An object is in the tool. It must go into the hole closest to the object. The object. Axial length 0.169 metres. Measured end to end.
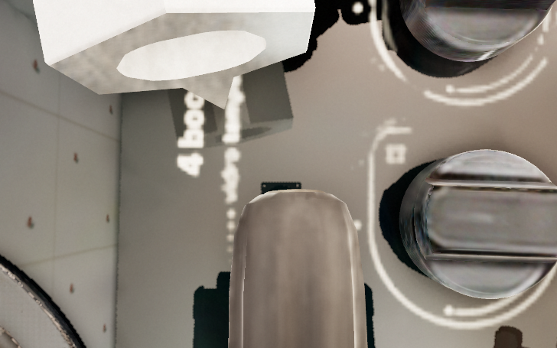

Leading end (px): (294, 193)
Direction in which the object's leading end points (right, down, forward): [-0.02, -0.99, 0.16]
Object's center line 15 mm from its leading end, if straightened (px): (310, 267)
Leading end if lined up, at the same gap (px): (224, 207)

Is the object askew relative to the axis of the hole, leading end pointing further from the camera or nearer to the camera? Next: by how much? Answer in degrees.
Further, 7°

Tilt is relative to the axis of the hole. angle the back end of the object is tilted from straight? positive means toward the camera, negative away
+7°
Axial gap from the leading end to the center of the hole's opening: 29.4 mm
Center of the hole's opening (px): (193, 58)
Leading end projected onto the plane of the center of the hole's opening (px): (264, 50)
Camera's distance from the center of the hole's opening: 11.1 cm

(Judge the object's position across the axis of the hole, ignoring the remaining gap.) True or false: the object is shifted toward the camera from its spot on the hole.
False

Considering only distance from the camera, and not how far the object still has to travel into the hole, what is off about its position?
It is too far from the camera
